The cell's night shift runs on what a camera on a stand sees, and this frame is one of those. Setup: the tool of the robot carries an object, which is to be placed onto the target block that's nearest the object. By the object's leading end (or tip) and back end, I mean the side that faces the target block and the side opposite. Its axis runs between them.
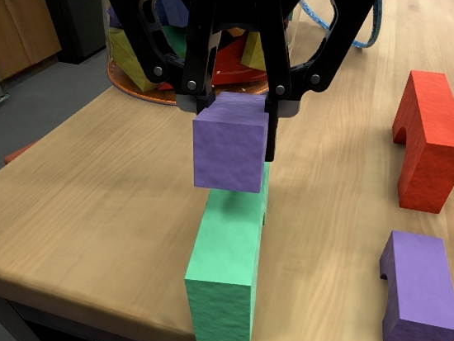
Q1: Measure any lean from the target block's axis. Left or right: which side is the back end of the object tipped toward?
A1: Right

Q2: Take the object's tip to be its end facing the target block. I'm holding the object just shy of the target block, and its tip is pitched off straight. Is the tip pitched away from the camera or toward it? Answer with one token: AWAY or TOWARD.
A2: TOWARD
